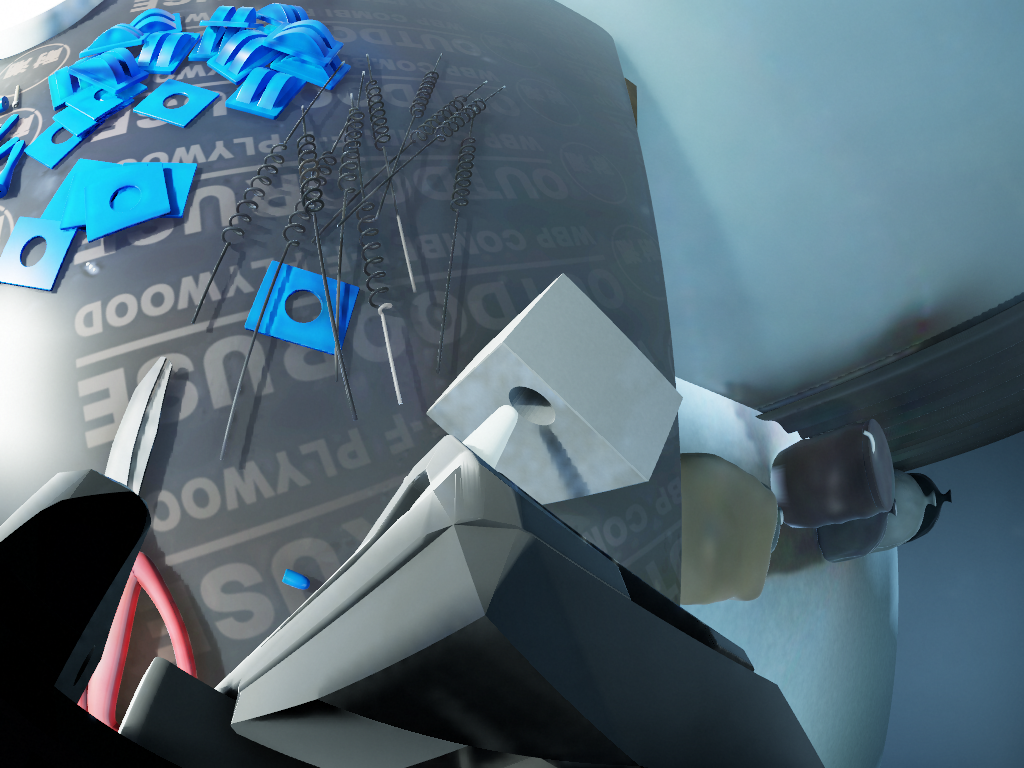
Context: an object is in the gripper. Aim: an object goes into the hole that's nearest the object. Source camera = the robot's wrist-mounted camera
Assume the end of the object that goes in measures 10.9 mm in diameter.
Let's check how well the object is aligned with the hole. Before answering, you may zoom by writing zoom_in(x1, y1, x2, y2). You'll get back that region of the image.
zoom_in(460, 320, 600, 460)
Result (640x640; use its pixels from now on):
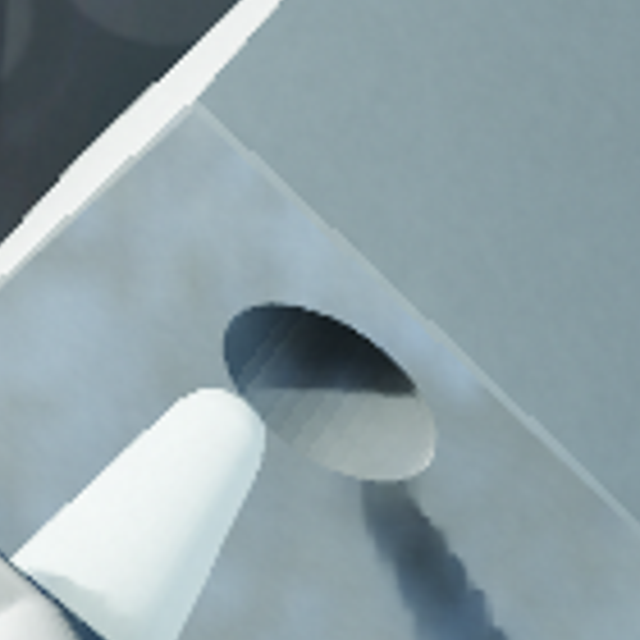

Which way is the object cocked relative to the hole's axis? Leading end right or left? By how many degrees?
left, 0.6 deg

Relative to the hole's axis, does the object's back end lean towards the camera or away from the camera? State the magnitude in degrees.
towards, 0.3 deg

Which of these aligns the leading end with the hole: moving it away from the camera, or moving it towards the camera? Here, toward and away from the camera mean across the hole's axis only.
away

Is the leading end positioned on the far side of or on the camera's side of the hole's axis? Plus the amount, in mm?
camera's side, 4.0 mm

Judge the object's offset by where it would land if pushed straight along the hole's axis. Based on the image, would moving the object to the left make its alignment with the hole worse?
Yes

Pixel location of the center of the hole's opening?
(327, 395)

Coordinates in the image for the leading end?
(235, 410)

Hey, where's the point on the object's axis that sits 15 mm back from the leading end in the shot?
(109, 583)

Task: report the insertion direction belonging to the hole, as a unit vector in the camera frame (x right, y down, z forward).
[0.51, -0.66, 0.56]

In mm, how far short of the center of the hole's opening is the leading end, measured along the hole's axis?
7.6 mm

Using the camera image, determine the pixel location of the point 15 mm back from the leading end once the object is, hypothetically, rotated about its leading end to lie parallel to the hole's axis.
(107, 582)

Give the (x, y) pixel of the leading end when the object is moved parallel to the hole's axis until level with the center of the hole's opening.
(294, 330)

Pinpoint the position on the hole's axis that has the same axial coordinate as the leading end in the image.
(270, 474)

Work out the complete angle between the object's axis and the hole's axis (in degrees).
0.7 deg
